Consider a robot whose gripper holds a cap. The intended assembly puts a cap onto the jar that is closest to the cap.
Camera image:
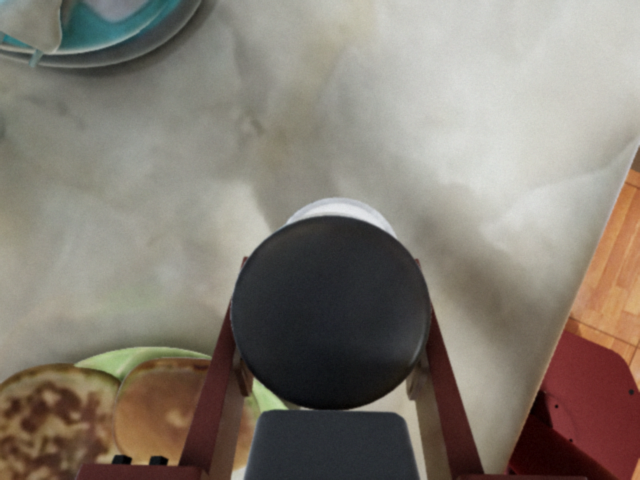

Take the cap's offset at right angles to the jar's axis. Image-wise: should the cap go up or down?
Up
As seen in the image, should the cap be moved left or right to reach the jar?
Right
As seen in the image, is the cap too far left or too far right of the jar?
Too far left
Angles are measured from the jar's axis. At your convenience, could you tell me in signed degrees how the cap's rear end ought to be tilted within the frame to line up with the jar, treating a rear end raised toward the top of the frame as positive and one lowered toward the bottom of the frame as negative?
+9°
